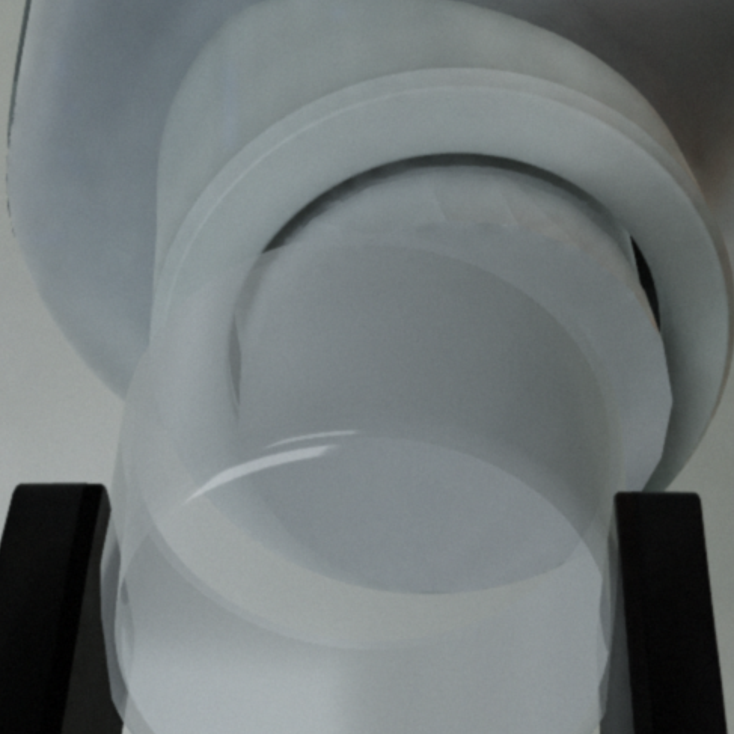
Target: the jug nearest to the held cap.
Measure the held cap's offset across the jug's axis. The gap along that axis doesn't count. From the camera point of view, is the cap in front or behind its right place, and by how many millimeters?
Behind, 1 mm
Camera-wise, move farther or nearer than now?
Nearer
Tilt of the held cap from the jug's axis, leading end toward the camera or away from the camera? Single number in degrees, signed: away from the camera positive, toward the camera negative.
-3
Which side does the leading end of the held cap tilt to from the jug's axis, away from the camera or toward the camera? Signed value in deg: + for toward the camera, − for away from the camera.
+3
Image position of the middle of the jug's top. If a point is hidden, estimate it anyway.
(457, 419)
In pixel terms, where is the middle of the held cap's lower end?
(372, 456)
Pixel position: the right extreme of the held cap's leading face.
(626, 442)
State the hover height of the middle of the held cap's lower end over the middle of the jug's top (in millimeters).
4
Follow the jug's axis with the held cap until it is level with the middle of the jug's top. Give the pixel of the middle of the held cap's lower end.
(371, 435)
